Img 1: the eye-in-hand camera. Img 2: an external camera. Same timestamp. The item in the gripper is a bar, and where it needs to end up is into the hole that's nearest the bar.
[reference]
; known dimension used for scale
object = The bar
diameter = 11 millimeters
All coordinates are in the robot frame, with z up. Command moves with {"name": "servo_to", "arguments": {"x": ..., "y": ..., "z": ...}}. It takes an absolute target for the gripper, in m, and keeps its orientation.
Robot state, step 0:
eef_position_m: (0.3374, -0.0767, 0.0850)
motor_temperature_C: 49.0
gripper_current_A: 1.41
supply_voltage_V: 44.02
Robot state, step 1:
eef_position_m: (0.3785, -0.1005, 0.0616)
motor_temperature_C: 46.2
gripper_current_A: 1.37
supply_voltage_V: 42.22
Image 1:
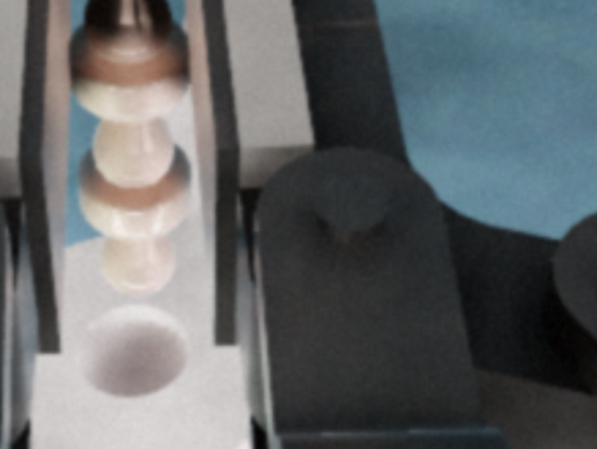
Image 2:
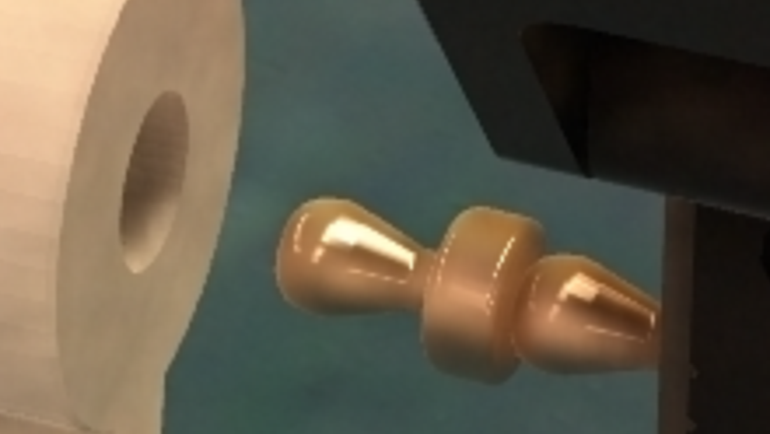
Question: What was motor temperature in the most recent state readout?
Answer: 46.2 C
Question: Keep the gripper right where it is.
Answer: {"name": "servo_to", "arguments": {"x": 0.3785, "y": -0.1005, "z": 0.0616}}
